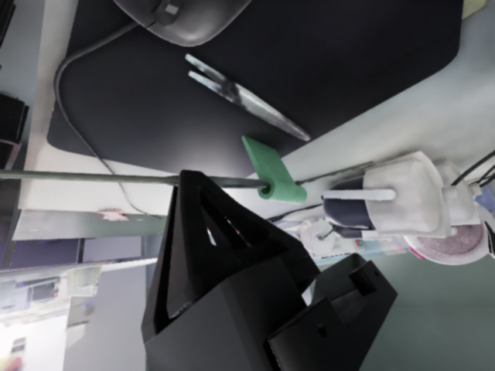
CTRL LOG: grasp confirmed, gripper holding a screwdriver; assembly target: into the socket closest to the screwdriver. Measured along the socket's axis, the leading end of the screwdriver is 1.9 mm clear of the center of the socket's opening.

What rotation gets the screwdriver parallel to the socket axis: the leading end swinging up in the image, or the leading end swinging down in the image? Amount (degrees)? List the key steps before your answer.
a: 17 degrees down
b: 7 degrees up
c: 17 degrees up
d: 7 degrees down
Leading end at [265, 184]
50 mm back along its center line: [221, 182]
If it were straight, that would be at [221, 174]
The difference has a component of 8.3 px down in the image
At about 1.39 px/mm, that's 8.3 / 1.39 = 6.0 mm
Its rear end leans asin(6.0 / 50) = 7° that way, so its leading end points up in the image
Final answer: d
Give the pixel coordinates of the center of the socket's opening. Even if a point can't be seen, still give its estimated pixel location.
[265, 188]
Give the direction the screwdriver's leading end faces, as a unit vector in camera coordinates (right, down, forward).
[0.69, 0.02, 0.73]
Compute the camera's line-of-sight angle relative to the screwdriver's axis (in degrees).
39
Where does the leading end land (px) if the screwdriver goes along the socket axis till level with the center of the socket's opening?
[266, 184]
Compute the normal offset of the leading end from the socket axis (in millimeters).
3.2
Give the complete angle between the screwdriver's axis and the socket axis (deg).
7
